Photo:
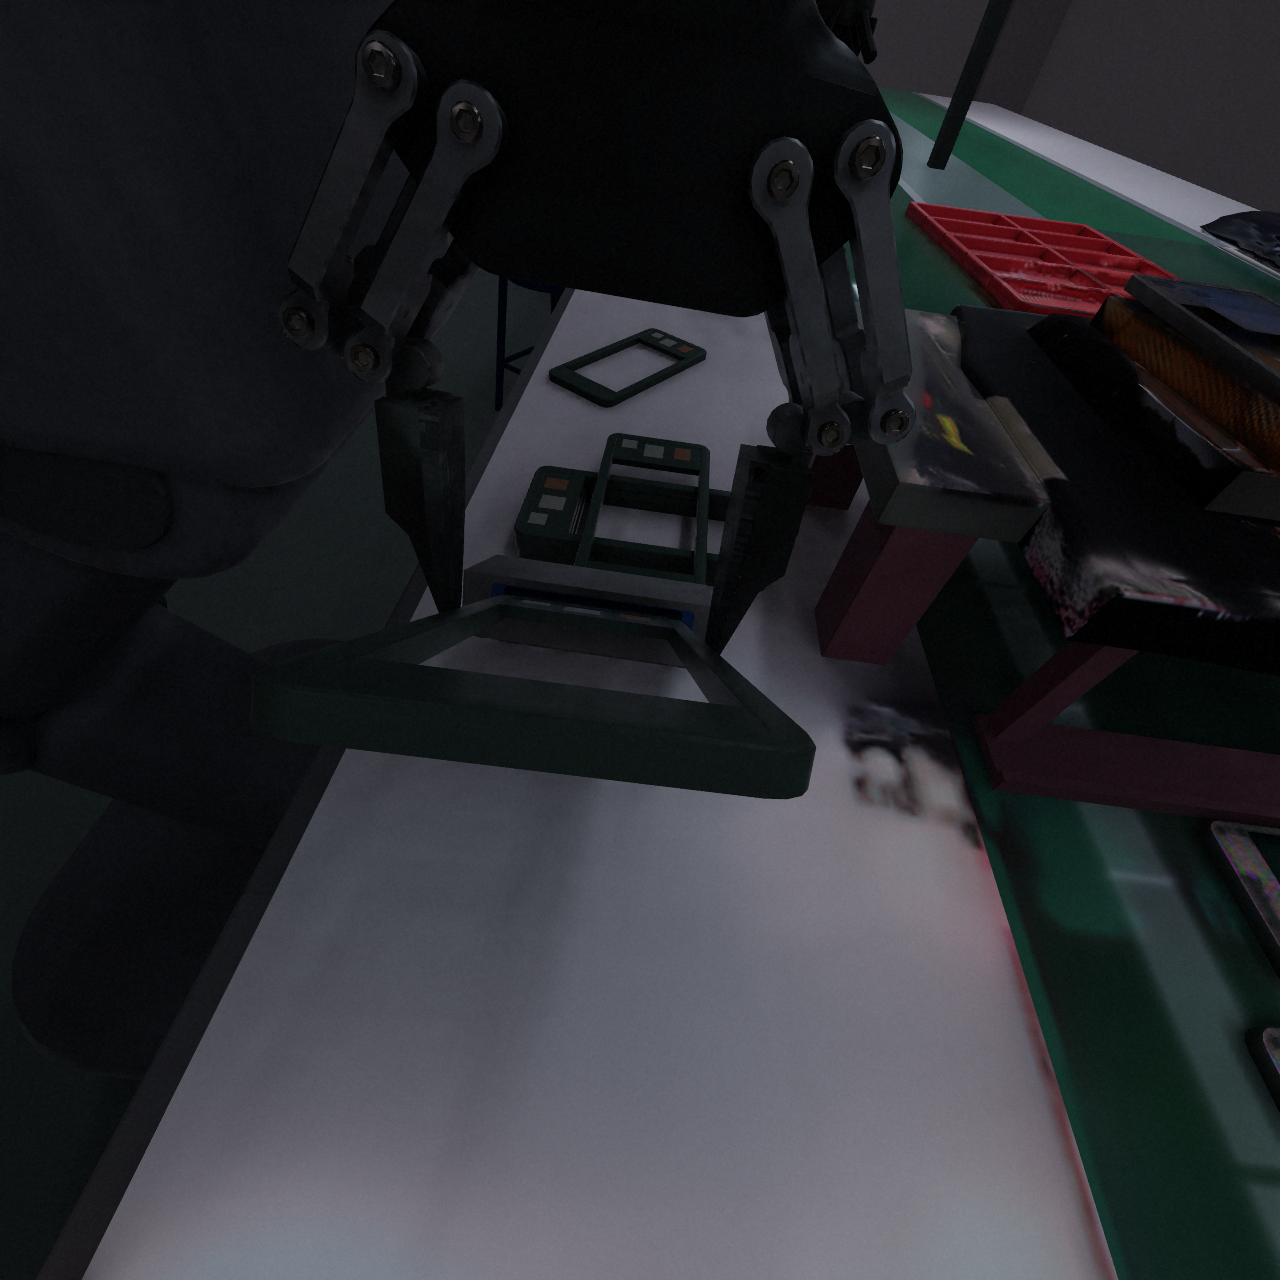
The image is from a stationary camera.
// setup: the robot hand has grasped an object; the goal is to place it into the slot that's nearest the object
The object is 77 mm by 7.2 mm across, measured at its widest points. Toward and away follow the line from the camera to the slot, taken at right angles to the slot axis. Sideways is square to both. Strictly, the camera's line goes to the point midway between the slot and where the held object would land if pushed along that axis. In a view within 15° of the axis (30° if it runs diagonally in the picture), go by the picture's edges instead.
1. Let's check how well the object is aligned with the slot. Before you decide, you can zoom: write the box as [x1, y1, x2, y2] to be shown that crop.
[240, 520, 860, 1140]
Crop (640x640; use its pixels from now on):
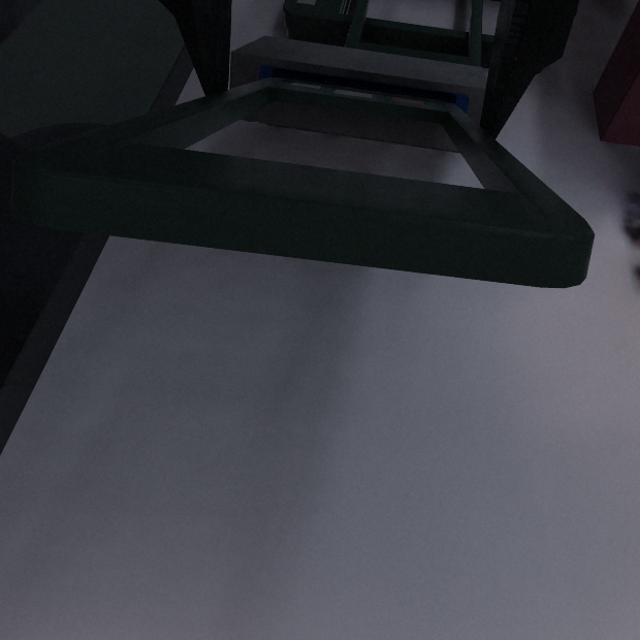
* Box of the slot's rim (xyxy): [271, 67, 456, 112]
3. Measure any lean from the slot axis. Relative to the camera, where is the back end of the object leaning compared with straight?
Toward the camera
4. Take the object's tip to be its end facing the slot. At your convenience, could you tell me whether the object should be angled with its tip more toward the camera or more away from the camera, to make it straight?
Toward
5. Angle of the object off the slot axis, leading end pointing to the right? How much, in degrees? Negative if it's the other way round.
0
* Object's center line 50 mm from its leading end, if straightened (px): (342, 135)
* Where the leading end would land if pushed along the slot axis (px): (363, 95)
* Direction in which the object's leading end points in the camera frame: [-0.05, -0.14, 0.99]
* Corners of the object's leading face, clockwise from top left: (278, 77), (446, 101), (443, 118), (276, 95)
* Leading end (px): (362, 98)
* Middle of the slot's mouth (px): (363, 90)
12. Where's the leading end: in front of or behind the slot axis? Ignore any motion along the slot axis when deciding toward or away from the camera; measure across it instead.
Behind
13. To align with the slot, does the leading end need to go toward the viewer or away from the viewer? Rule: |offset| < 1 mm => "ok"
Toward
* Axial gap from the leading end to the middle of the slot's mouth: 6 mm
